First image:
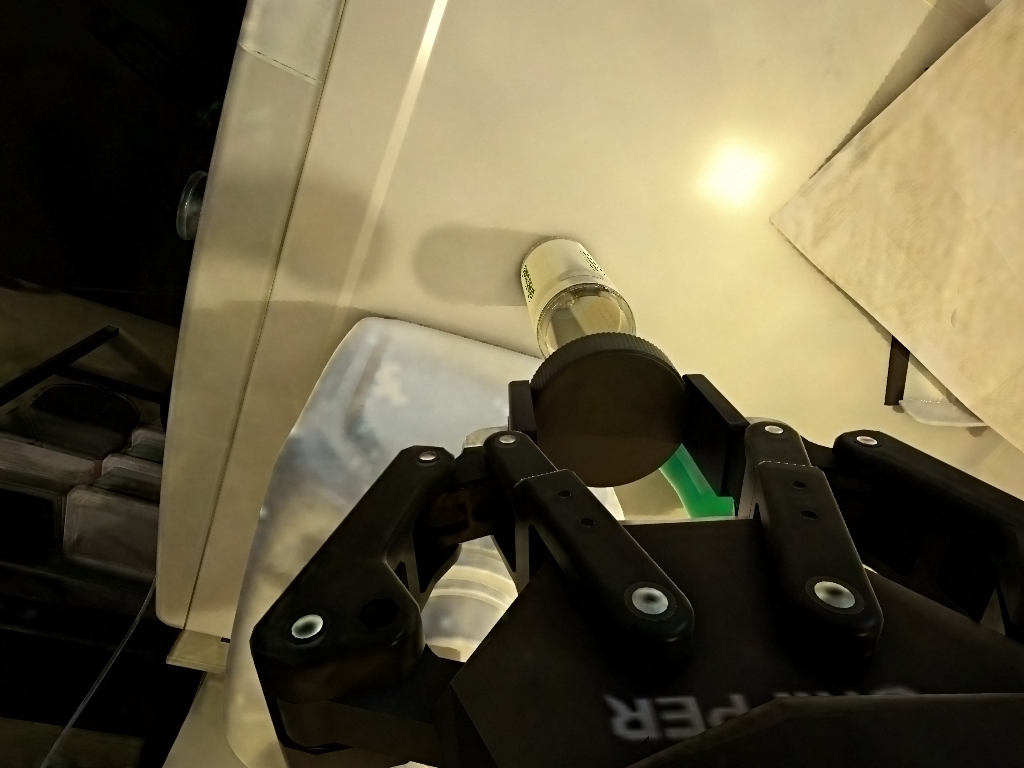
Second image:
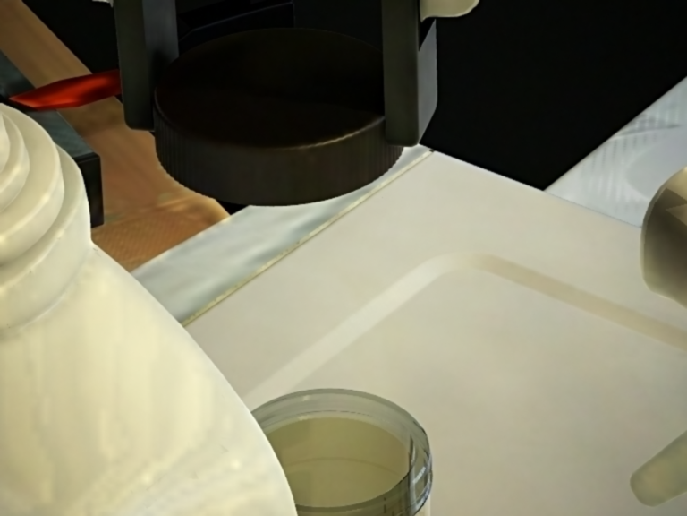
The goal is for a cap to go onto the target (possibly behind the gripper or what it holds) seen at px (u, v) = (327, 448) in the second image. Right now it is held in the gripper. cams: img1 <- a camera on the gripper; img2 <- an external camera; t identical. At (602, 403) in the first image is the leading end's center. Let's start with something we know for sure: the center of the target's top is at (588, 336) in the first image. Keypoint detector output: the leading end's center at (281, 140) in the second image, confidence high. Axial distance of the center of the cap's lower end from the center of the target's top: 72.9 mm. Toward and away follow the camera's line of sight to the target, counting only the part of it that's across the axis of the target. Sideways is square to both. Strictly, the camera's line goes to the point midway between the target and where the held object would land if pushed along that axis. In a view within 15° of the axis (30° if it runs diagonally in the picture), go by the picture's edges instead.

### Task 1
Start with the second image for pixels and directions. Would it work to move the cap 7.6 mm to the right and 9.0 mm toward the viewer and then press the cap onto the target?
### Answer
Yes. It's already straight, so go ahead.
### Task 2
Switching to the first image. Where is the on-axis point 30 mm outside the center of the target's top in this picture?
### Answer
(601, 364)
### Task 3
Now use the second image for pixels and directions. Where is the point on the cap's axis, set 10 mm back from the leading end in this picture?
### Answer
(278, 97)
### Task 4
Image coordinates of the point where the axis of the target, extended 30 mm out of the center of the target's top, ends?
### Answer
(324, 336)
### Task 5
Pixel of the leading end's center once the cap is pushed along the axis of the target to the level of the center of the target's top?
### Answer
(292, 424)
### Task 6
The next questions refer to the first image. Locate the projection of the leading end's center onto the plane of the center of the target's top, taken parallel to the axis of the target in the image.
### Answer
(567, 323)
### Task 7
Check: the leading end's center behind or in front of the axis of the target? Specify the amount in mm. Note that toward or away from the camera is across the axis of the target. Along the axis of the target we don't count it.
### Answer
In front, 10.2 mm
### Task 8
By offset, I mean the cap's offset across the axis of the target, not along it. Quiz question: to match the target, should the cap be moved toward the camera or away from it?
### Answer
Away from it
